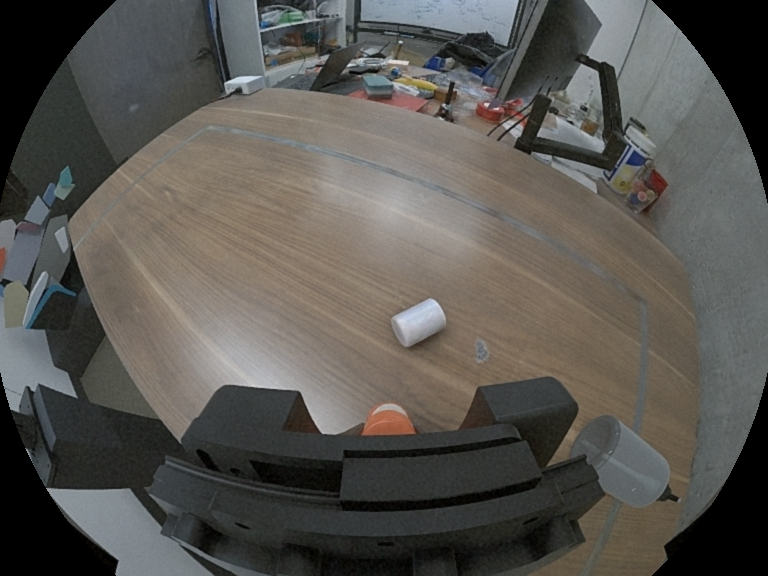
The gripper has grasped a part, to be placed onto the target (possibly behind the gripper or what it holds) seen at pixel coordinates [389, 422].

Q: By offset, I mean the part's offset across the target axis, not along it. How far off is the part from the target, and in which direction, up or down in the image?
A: 7 mm down

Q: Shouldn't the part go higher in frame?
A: Yes

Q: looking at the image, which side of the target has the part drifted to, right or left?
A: left

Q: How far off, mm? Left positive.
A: 1 mm

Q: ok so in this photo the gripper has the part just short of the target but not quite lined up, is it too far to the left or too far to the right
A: too far to the left
